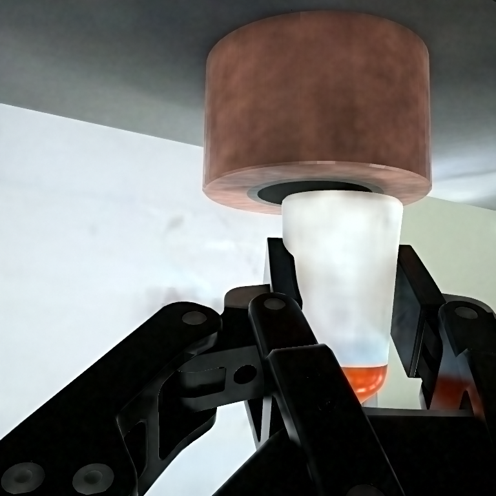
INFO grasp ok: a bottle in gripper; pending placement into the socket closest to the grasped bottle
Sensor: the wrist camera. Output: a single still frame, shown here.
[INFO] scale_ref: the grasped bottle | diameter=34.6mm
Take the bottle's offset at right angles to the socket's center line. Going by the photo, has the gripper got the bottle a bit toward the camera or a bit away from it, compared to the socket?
A bit toward the camera, 9 mm.

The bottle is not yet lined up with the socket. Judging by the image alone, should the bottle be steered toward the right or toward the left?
Toward the left

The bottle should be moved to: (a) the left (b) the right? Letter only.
a

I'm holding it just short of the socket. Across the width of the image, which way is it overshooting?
To the right.

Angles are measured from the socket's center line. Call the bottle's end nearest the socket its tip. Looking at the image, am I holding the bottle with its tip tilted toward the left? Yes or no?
No

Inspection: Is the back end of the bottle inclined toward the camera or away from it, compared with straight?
The back end is inclined 4° away from the camera.

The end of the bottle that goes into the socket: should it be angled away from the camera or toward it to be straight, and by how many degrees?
Away from the camera, 4°

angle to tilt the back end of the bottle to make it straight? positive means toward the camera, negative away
+4°
